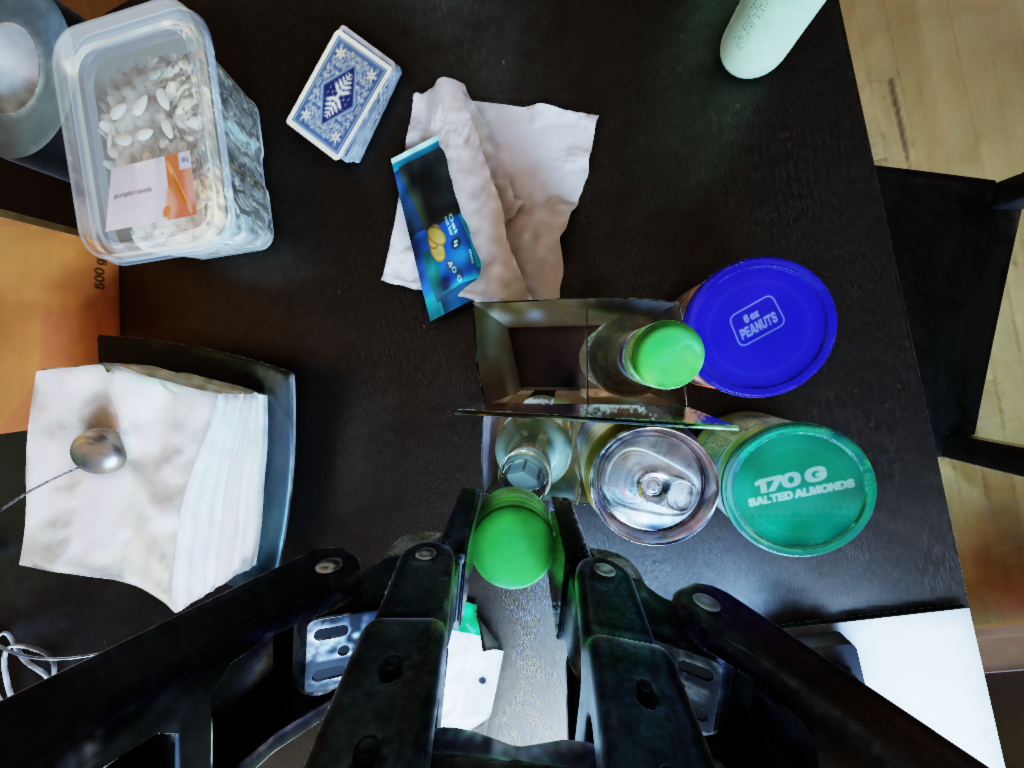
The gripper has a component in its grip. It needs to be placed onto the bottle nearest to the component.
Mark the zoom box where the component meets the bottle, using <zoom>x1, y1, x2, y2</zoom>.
<zoom>440, 410, 610, 580</zoom>
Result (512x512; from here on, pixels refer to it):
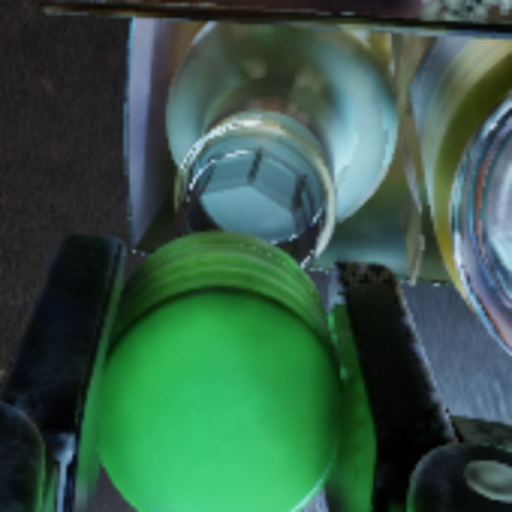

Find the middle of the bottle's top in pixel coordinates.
(239,248)

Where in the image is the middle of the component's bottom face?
(219,339)

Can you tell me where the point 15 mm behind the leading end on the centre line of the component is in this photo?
(219,402)

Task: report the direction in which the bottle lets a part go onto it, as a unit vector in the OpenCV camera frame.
[0.15, -0.07, 0.99]

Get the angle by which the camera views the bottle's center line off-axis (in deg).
24 degrees

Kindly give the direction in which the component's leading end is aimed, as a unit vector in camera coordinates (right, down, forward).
[0.00, 0.00, 1.00]

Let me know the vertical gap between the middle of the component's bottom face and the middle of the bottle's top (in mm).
20.9 mm

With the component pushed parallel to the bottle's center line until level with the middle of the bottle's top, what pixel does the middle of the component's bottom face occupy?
(241,264)

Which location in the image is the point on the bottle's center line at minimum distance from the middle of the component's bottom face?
(216,320)

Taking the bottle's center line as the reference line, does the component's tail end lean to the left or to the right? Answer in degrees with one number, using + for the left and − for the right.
-7

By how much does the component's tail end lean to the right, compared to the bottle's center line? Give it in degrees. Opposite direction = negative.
7

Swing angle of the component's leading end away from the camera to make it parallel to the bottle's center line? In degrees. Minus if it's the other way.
-7

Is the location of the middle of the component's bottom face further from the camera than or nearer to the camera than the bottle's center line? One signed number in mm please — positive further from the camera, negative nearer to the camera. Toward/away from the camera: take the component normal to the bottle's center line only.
2.1

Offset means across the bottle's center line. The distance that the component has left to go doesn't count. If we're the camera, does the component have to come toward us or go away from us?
toward us
